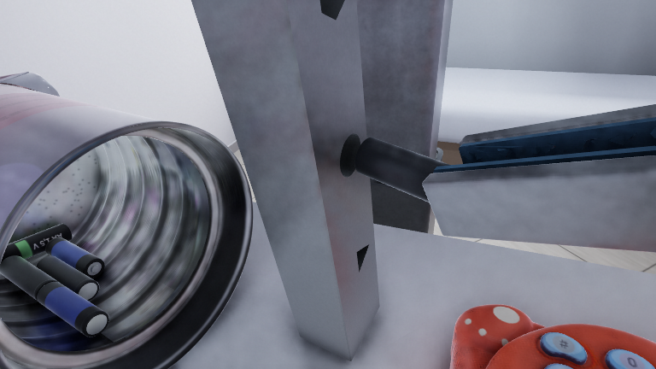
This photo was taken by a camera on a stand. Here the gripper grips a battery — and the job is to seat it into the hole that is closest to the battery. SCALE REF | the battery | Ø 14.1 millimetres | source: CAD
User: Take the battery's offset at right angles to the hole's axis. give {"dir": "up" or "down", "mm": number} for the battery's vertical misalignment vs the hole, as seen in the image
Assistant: {"dir": "up", "mm": 1.5}

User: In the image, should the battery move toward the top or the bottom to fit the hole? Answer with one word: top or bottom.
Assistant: bottom

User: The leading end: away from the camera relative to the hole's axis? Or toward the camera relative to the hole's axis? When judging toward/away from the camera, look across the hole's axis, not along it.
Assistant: away

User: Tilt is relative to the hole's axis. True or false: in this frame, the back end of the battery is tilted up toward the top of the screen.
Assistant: False

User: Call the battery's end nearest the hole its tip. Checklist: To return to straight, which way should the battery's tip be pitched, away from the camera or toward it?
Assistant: The tip should be pitched 4° toward the camera.
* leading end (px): (361, 153)
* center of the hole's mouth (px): (350, 155)
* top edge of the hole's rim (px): (355, 133)
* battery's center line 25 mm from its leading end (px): (422, 177)
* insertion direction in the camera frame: [-0.86, -0.22, 0.46]
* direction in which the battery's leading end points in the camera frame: [-0.79, -0.36, 0.50]
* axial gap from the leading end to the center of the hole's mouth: 2.9 mm
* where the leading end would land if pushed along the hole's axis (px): (354, 152)
